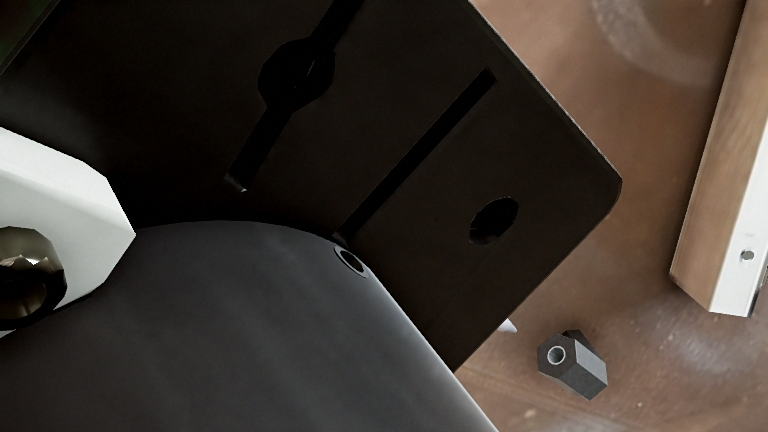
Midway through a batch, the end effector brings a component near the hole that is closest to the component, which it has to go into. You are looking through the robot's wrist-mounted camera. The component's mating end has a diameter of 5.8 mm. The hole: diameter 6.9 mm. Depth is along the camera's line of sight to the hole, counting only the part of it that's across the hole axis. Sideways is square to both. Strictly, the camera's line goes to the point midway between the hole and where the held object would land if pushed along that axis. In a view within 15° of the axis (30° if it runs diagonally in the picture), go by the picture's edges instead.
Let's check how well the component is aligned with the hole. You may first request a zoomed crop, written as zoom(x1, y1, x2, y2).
zoom(480, 290, 580, 390)
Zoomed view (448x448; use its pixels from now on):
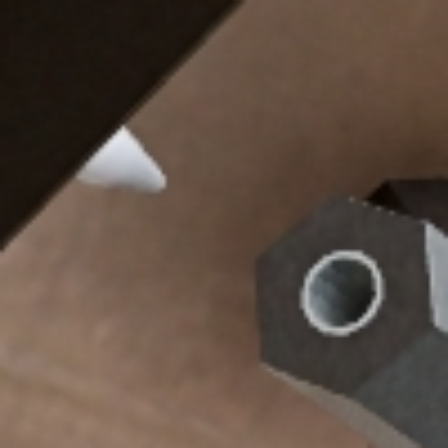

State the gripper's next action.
Swing the component's rear end 3 degrees toward the top of the picture and 10 degrees to the far side, pivoting on its leading end. Move the component 2.0 mm toward the top of the picture and 1.7 mm to the near side. Then slide it straight in.

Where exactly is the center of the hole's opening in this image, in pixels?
(342, 292)

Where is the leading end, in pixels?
(154, 181)

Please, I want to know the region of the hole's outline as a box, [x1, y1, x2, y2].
[308, 257, 375, 327]

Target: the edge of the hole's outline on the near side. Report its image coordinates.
(368, 311)

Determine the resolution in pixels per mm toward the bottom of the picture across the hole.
10.9

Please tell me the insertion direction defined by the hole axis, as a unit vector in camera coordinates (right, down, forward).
[0.58, 0.44, 0.68]

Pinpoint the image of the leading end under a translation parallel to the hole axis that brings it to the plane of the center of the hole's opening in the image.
(316, 300)
